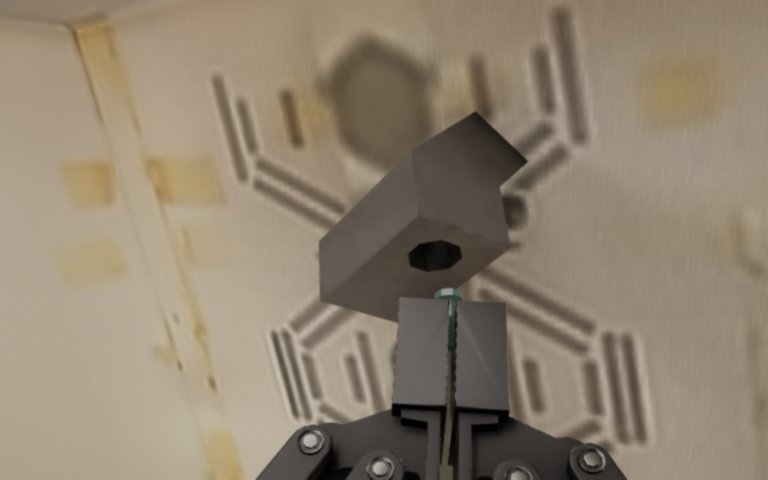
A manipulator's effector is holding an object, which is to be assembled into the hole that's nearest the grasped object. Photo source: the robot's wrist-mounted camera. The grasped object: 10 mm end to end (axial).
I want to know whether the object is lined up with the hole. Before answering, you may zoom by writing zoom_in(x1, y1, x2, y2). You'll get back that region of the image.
zoom_in(360, 230, 520, 390)
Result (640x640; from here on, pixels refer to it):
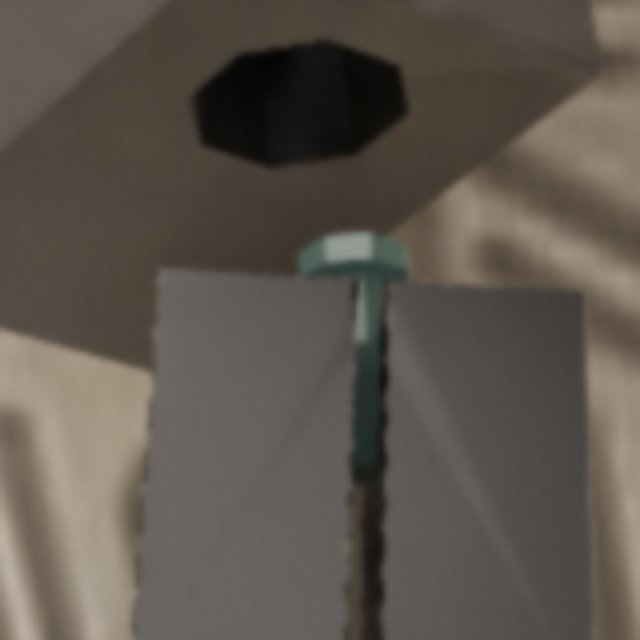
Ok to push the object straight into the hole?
Not yet. Swing the object's tail end 4 deg right and 5 deg to the near side, pivoting on its leading end. Then push it straight in.
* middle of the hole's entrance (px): (298, 105)
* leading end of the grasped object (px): (353, 248)
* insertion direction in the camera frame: [-0.06, -0.82, 0.57]
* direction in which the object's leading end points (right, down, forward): [0.00, -0.87, 0.50]
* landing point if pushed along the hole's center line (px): (336, 105)
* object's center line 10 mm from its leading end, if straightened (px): (380, 464)
